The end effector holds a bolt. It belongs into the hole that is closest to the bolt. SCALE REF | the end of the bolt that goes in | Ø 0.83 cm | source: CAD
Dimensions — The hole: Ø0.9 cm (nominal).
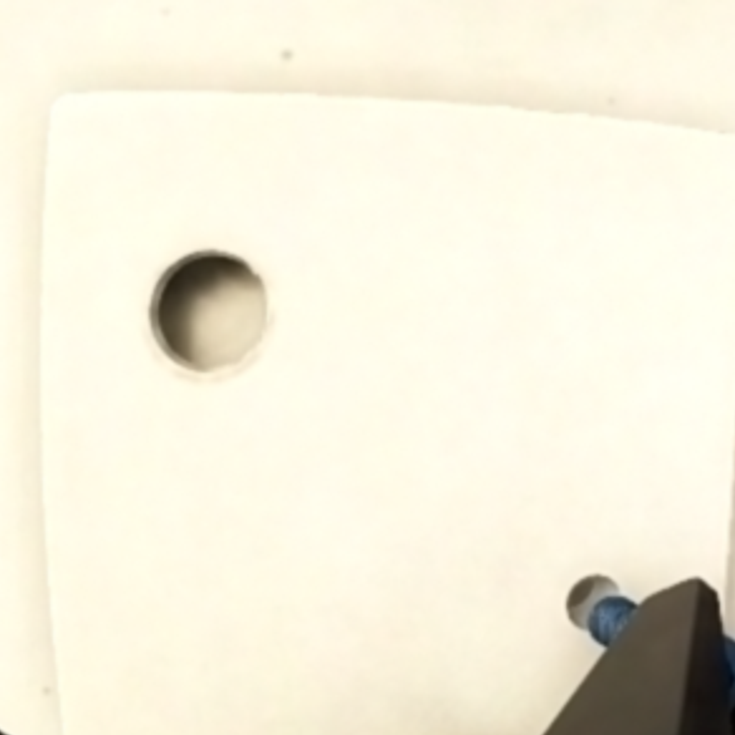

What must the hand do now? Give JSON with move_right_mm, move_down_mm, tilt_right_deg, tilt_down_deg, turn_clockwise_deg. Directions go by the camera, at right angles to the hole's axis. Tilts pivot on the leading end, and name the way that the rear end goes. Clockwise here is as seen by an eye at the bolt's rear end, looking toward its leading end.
{"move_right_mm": -2.2, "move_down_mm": -2.5, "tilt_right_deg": -10, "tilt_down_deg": -3, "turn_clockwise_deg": 0}
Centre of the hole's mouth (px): [594, 603]
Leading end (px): [610, 619]
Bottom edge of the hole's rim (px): [595, 631]
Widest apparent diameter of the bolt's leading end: 53 px
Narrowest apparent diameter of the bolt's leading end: 43 px
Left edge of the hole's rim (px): [567, 606]
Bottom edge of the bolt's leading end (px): [610, 644]
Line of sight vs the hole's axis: 24 degrees
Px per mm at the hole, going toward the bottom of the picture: 6.1
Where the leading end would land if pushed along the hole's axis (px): [608, 617]
